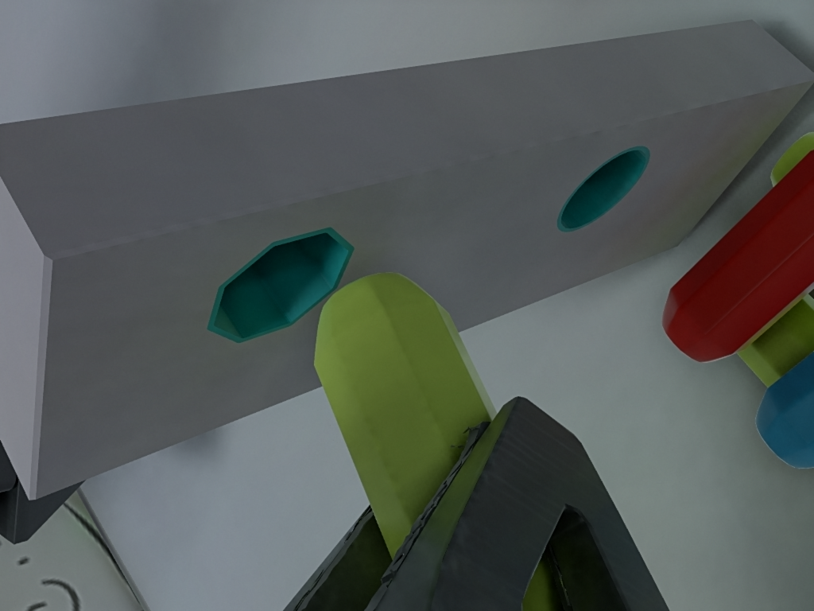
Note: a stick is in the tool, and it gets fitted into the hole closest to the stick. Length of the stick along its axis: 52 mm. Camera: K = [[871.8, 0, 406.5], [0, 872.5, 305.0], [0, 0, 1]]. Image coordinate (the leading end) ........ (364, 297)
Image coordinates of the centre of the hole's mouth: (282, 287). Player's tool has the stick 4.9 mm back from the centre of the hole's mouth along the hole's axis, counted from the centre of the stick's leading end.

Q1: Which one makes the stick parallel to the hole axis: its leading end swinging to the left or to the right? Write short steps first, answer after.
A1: Leading end at (364, 297)
20 mm back along its center line: (420, 424)
If it were straight, that would be at (446, 408)
The difference has a component of 29.7 px to the left
At about 7.63 px/mm, that's 29.7 / 7.63 = 3.9 mm
Its tail end leans asin(3.9 / 20) = 11° that way, so its leading end points to the right
Answer: left
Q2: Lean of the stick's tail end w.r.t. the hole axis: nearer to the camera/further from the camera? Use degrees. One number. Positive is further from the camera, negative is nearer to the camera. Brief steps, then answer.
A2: If it were straight, the stick would be seen about 65° from end-on
It's seen about 66° from end-on
Its tail end leans 66 - 65 = 1° further from the camera, so its leading end points nearer to the camera
Answer: 1
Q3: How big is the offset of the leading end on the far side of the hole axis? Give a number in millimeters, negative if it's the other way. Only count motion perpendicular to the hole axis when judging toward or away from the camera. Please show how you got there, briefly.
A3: Leading end at (364, 297), hole at (282, 287)
Gap along the axis ≈ 4.9 mm
Pushed straight in, it lands at (345, 271)
Its miss has a component of 23.2 px further from the camera
Scale that way ≈ 3.34 px/mm
Offset = 23.2 / 3.34 = 6.9 mm
Answer: 6.9
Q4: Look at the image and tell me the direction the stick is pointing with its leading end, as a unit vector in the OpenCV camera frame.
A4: [-0.39, -0.84, 0.38]
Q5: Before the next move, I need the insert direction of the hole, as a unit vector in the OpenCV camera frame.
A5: [-0.56, -0.74, 0.38]
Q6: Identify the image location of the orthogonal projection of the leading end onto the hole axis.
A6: (301, 314)
